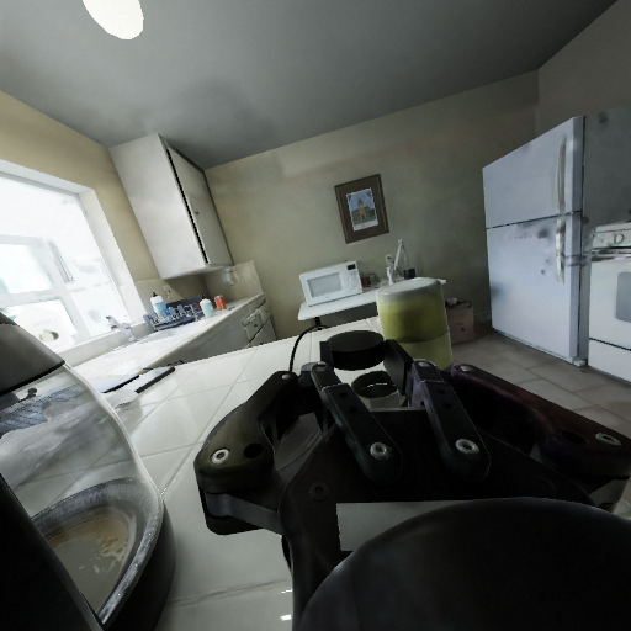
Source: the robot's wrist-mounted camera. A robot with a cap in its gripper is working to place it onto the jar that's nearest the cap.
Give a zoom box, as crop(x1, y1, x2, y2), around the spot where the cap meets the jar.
crop(280, 320, 420, 460)
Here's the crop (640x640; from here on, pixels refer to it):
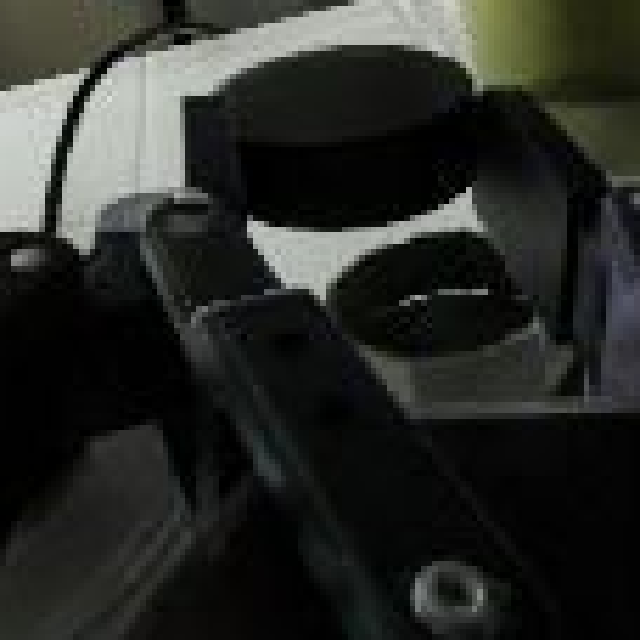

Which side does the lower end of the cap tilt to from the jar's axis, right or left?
left

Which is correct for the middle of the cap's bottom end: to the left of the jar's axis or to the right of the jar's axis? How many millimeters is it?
10.7 mm left

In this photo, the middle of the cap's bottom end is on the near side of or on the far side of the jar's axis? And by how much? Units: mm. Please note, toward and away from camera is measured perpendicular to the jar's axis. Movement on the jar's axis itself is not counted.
8.1 mm to the far side

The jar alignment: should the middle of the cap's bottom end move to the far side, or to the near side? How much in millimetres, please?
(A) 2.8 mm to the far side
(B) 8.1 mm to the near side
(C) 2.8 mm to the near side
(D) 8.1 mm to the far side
B

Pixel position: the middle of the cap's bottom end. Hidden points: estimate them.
(344, 168)

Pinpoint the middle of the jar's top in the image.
(439, 289)

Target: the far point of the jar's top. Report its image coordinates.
(423, 231)

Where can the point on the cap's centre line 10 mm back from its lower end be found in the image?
(337, 113)

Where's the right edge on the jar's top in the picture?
(560, 268)

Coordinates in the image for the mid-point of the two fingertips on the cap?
(345, 146)

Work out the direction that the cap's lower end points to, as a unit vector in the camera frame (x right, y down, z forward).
[0.17, 0.96, 0.24]

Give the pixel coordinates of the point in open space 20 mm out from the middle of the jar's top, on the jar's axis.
(415, 178)

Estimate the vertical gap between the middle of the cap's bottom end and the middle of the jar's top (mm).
20.1

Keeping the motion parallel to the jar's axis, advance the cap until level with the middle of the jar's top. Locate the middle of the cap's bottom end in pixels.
(369, 275)

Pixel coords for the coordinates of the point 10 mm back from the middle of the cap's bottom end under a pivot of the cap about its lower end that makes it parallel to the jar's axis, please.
(332, 113)
